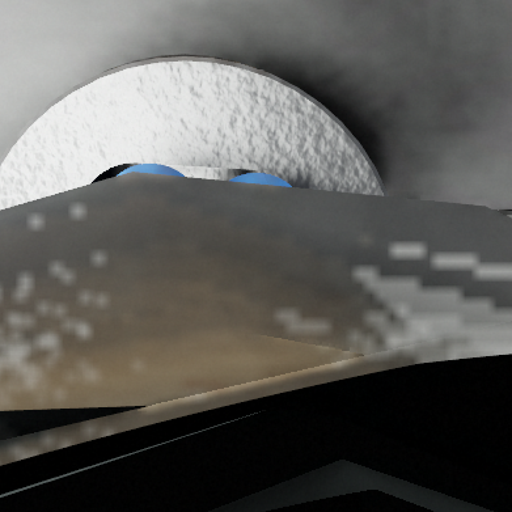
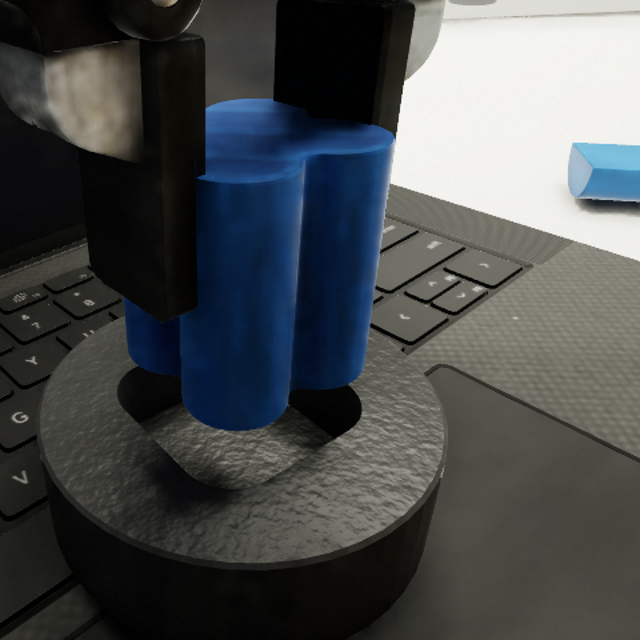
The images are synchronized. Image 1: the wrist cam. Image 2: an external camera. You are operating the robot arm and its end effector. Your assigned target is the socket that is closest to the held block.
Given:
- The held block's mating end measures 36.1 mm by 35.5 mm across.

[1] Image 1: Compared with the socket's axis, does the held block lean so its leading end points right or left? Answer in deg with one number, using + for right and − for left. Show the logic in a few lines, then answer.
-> Leading end at (198,271)
10 mm back along its center line: (198,285)
If it were straight, that would be at (199,284)
The difference has a component of 1.0 px left
At about 6.16 px/mm, that's 1.0 / 6.16 = 0.2 mm
Its back end leans asin(0.2 / 10) = 1° that way, so its leading end points right
Answer: 1
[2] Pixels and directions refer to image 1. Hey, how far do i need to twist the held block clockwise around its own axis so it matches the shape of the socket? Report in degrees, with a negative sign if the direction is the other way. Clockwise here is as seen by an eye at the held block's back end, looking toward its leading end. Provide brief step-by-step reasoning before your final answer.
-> Across its leading end, its midline runs from (94,262) to (301,281)
Matched to the socket, that would run from (94,265) to (302,278)
So it's rolled about 2° clockwise
Answer: -2
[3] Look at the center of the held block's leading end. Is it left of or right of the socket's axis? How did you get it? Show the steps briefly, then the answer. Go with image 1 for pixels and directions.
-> Leading end at (198,271), socket at (185,276)
Gap along the axis ≈ 13.3 mm
Pushed straight in, it lands at (197,257)
Its miss has a component of 11.7 px right
Scale that way ≈ 5.49 px/mm
Offset = 11.7 / 5.49 = 2.1 mm
Answer: right
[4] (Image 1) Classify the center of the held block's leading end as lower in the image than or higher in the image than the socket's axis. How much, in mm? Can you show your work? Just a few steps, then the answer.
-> Leading end at (198,271), socket at (185,276)
Gap along the axis ≈ 13.3 mm
Pushed straight in, it lands at (197,257)
Its miss has a component of 19.5 px up in the image
Scale that way ≈ 5.38 px/mm
Offset = 19.5 / 5.38 = 3.6 mm
Answer: 3.6 mm higher
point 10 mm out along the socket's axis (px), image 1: (186,288)
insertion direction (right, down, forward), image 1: [-0.02, -0.19, 0.98]
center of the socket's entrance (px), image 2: (235,395)
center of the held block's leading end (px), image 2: (242,353)
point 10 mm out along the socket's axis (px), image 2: (236,355)
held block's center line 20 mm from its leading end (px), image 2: (244,256)
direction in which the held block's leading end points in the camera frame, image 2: [0.04, 0.86, 0.50]
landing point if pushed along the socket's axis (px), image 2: (240,409)
